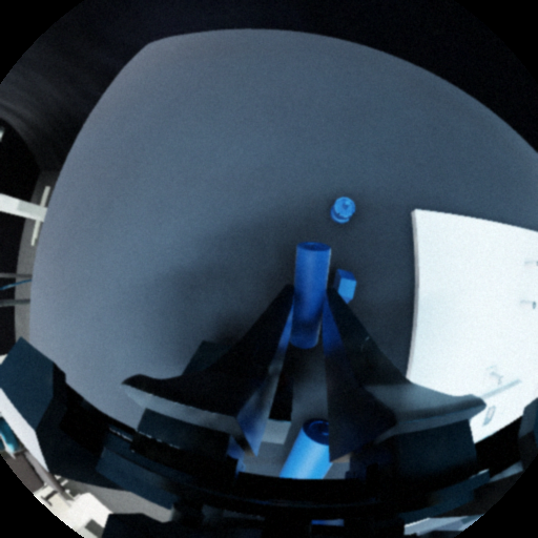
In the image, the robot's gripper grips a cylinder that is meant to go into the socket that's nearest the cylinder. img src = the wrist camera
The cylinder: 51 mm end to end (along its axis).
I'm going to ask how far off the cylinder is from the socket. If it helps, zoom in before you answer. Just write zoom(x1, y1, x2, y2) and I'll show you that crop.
zoom(180, 210, 410, 440)
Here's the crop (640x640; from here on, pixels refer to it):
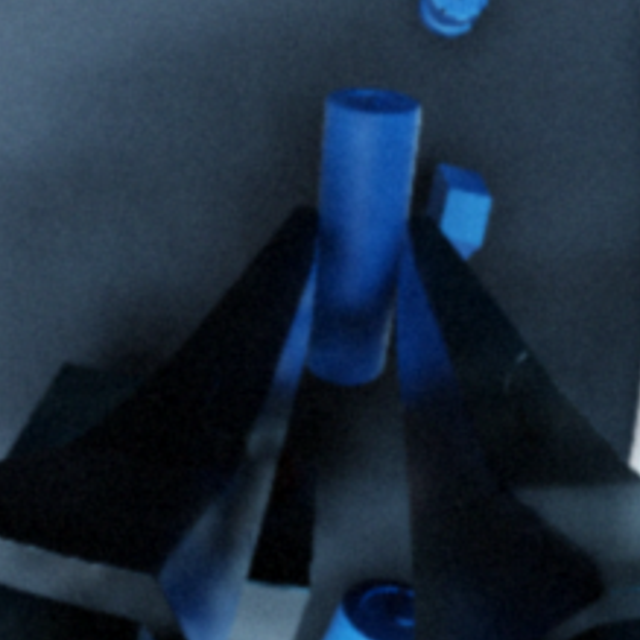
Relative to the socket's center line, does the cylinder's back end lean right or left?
left
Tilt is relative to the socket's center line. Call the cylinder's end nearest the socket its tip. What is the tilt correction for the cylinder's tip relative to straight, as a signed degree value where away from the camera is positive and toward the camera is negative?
-1.7°
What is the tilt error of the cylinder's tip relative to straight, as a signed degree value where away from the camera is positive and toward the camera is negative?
+1.7°
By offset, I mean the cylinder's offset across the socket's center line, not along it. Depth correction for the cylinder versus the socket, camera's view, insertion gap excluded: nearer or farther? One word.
nearer
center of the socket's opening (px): [246, 463]
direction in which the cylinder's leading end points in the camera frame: [-0.02, 0.93, 0.37]
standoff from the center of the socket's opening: 24.8 mm
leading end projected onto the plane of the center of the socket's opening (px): [322, 454]
